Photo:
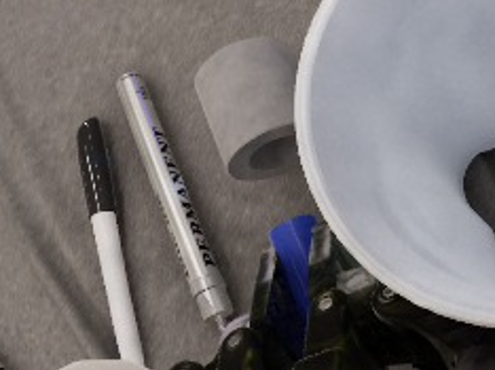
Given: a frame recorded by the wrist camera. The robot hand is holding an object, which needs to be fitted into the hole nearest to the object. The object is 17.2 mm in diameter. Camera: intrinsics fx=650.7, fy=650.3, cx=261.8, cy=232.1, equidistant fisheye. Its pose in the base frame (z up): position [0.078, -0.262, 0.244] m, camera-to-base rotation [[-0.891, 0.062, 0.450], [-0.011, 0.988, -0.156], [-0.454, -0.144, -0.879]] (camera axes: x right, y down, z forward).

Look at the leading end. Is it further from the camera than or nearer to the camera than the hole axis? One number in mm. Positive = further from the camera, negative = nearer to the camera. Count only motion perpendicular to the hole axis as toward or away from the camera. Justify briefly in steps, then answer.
Leading end at (290, 224), hole at (279, 153)
Gap along the axis ≈ 23.5 mm
Pushed straight in, it lands at (266, 164)
Its miss has a component of 5.3 px further from the camera
Scale that way ≈ 1.21 px/mm
Offset = 5.3 / 1.21 = 4.4 mm
=> 4.4
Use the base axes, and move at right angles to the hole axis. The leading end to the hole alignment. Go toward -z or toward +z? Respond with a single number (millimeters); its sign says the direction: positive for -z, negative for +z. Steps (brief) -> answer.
Move to the right ≈ 5.5 mm, along [-0.87, -0.38, -0.31]
Move further from the camera ≈ -4.4 mm, along [0.29, 0.12, -0.95]
z: 5.5 × -0.31 + -4.4 × -0.95 = 2.5 mm
=> -2.5
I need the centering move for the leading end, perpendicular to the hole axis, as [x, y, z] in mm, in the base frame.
[-6.0, -2.6, 2.5]
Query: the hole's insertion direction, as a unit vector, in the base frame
[0.40, -0.92, 0.00]
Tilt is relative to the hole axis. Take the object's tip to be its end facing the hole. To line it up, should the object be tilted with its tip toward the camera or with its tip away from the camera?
Tilt it 6° with its tip away from the camera.
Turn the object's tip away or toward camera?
away
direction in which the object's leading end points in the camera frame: [-0.36, -0.91, 0.22]
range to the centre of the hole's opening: 22.0 cm
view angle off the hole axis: 65°
